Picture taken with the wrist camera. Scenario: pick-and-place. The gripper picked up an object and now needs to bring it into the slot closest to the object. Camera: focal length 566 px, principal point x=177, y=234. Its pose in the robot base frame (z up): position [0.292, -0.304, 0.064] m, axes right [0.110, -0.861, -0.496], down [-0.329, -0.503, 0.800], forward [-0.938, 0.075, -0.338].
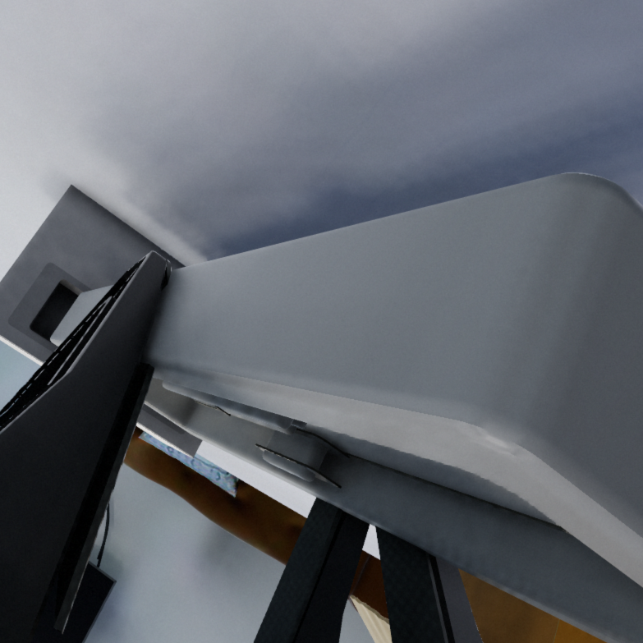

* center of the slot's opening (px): x=117, y=349
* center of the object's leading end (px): x=137, y=364
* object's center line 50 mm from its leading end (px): x=195, y=379
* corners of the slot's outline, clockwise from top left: x=62, y=277, x=198, y=369, x=171, y=419, x=27, y=327
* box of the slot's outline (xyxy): [27, 277, 198, 419]
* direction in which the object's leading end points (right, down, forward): [-0.35, 0.14, 0.93]

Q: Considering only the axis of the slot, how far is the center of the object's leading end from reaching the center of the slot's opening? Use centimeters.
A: Can't tell exactly when looking along the axis: roughly 0.7 to 2.9 cm. A side view would settle it.
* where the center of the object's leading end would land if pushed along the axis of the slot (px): x=124, y=362
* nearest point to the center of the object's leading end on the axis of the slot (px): x=130, y=350

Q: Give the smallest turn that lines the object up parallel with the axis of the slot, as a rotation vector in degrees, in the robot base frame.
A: [0, 1, 0]

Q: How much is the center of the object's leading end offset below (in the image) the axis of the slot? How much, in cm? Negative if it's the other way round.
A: +0.4

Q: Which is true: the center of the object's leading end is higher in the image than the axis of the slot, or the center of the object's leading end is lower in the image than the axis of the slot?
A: lower

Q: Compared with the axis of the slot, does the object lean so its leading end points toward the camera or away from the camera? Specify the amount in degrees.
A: 0°

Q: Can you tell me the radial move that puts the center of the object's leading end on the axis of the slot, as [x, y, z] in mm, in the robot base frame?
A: [1.3, 4.4, -2.5]

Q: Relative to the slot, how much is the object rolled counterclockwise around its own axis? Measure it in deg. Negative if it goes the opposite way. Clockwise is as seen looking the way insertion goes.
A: -1

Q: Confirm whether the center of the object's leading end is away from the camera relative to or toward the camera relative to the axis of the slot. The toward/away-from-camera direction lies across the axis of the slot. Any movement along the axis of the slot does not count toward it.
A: away

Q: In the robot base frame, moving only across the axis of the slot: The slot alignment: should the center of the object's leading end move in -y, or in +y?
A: +y

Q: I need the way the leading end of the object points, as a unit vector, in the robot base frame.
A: [-0.95, 0.30, -0.03]

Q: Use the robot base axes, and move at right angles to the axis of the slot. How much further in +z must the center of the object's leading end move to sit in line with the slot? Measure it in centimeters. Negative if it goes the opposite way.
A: -0.2

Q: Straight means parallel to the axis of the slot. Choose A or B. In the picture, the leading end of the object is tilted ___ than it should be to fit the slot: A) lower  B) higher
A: B
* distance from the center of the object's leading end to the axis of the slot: 0.5 cm
